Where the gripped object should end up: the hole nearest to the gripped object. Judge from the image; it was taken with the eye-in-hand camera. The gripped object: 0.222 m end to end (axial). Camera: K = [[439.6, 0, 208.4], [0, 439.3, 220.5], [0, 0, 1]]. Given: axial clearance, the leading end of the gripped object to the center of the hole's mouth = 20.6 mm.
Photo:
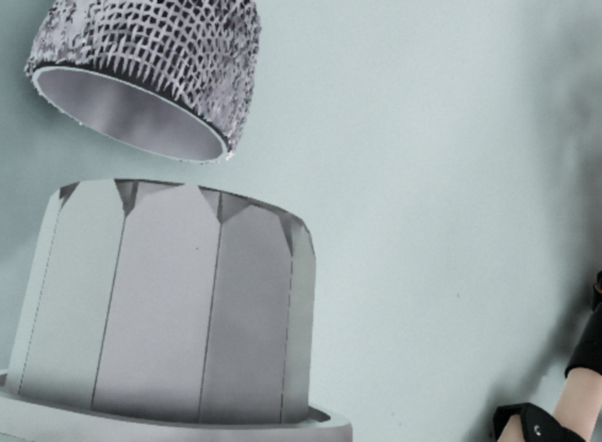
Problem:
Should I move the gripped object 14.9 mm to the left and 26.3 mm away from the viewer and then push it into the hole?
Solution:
No. Tilt the gripped object's tail end 10° to the left and 10° away from the viewer, pivoting on its leading end. Then make that move, and push it straight in.
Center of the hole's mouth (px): (133, 122)
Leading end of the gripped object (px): (182, 224)
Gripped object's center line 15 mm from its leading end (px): (170, 319)
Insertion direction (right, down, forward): [0.31, -0.94, 0.13]
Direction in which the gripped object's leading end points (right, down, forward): [0.11, -0.96, 0.27]
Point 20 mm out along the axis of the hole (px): (102, 206)
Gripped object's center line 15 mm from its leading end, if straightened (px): (152, 314)
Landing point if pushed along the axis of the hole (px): (222, 108)
